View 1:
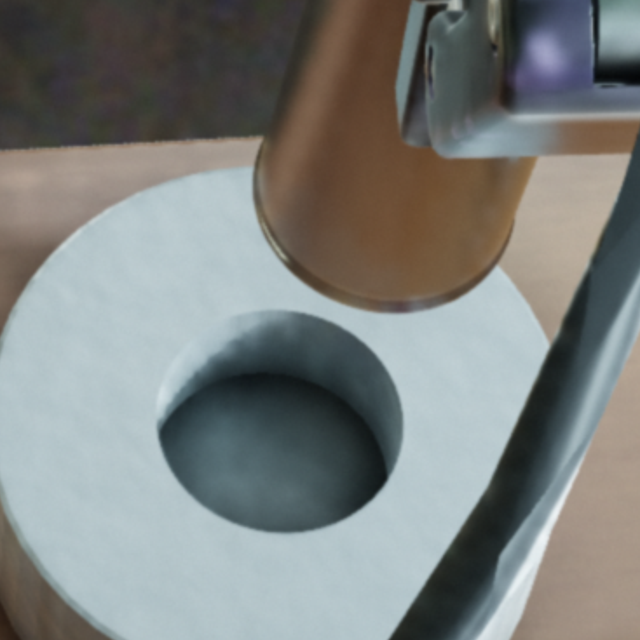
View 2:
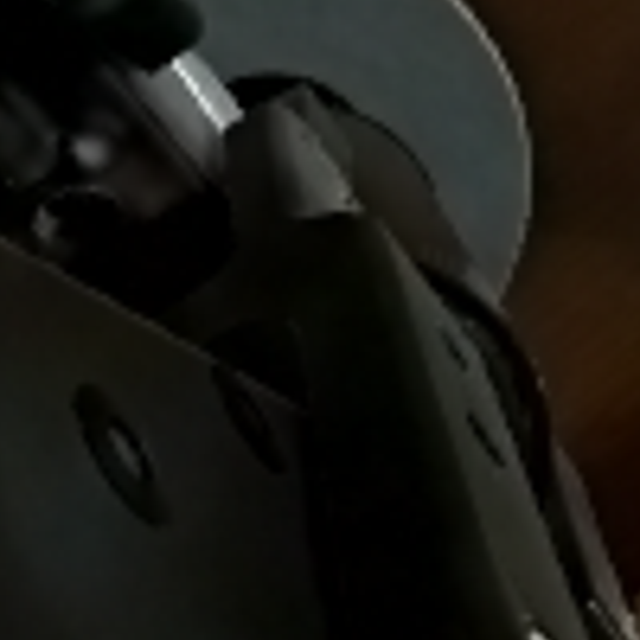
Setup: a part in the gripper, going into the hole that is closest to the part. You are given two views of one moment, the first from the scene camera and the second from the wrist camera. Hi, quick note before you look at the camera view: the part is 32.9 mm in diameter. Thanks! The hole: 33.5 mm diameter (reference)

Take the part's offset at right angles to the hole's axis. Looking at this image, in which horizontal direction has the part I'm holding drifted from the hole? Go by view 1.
To the right.
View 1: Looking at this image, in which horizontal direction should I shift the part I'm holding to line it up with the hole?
To the left.
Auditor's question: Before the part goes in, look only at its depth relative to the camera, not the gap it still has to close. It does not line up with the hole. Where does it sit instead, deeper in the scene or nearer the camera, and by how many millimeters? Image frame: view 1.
Deeper in the scene, 3.8 mm
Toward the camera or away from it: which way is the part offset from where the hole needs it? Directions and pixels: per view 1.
Away
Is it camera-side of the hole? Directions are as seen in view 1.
No.
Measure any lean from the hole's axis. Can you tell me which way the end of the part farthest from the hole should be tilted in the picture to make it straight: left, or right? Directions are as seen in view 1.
Left
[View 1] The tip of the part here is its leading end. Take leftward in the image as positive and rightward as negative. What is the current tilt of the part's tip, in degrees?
3°
